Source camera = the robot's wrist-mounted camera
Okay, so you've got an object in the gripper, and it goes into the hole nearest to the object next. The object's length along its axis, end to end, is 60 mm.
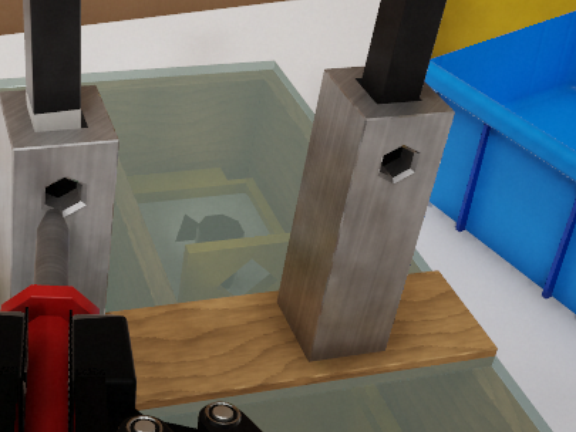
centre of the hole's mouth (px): [64, 196]
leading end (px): [53, 214]
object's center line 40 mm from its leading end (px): [47, 383]
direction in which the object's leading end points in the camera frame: [-0.03, -0.51, 0.86]
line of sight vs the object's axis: 40°
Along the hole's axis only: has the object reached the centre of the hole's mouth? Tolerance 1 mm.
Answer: yes
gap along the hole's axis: 0.9 mm
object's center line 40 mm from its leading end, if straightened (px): [100, 379]
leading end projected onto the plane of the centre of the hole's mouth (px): [52, 211]
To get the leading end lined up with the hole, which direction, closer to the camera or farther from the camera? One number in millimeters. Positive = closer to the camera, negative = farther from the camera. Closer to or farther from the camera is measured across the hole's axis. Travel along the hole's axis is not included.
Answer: 2.7
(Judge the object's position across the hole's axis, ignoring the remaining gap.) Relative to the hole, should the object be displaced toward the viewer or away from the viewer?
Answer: Toward the viewer
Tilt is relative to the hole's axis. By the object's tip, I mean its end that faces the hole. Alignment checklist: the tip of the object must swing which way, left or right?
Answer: left
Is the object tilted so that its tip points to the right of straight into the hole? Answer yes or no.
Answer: yes
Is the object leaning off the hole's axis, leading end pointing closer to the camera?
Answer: no
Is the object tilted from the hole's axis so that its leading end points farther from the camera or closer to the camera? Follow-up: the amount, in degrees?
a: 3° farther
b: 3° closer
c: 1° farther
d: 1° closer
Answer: a
